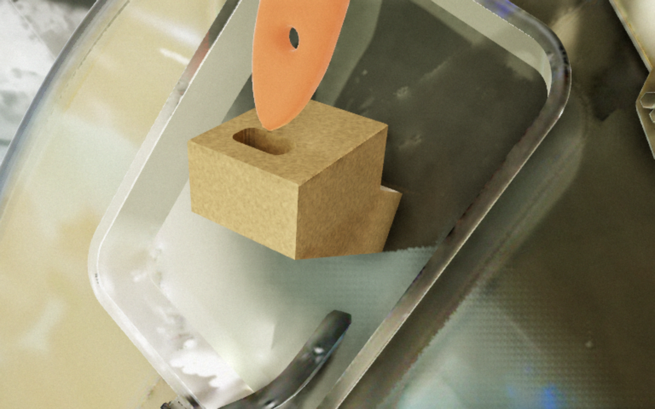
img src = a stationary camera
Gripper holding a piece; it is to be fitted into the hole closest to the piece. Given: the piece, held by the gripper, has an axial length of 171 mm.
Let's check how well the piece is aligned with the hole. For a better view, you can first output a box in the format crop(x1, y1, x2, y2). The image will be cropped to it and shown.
crop(110, 0, 350, 240)
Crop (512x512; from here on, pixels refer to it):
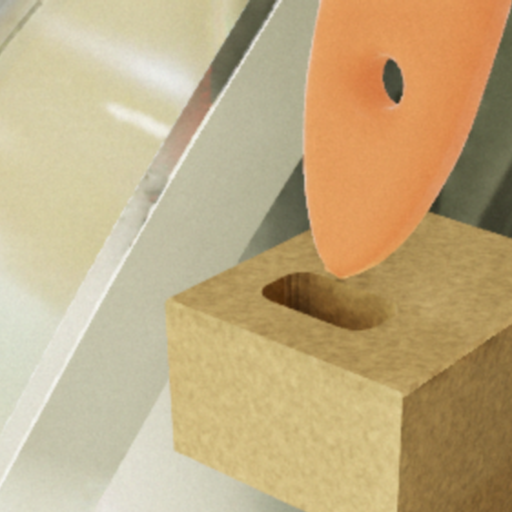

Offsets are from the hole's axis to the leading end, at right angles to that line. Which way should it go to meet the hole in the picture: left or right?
Left

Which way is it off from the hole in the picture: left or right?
Right

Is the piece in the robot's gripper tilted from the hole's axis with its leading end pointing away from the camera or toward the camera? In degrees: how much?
Toward, 1°

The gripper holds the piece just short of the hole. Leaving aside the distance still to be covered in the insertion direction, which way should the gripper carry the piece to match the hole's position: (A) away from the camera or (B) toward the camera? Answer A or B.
B

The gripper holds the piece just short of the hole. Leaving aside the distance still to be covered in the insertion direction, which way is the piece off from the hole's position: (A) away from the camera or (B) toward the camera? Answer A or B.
A
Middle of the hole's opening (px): (329, 300)
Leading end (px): (344, 272)
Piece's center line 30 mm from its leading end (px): (401, 48)
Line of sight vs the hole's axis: 63°
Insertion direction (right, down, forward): [-0.06, 0.84, 0.54]
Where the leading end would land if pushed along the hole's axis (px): (343, 290)
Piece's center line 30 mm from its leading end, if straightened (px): (348, 42)
